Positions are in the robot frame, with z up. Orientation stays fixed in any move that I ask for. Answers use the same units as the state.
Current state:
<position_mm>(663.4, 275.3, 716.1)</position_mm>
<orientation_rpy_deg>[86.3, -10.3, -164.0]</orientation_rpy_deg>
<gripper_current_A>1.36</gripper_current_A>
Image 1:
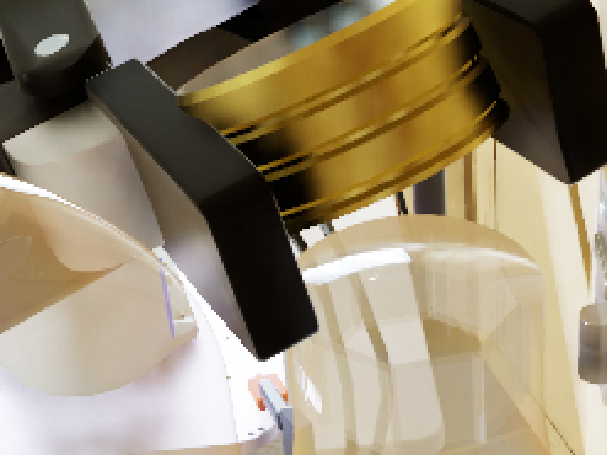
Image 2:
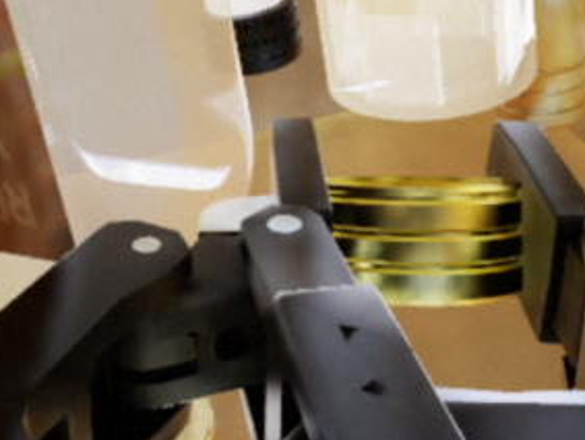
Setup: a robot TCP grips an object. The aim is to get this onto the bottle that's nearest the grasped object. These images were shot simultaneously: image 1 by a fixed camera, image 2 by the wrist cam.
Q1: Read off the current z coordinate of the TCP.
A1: 716.1

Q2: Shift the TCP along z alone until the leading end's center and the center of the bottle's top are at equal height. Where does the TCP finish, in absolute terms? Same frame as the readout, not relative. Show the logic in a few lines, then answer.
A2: Now at (663.4, 275.3, 716.1)
Move by (0.0, 0.0, -18.9)
x: 663.4 + 0.0 = 663.4
y: 275.3 + 0.0 = 275.3
z: 716.1 - 18.9 = 697.2
So: (663.4, 275.3, 697.2)
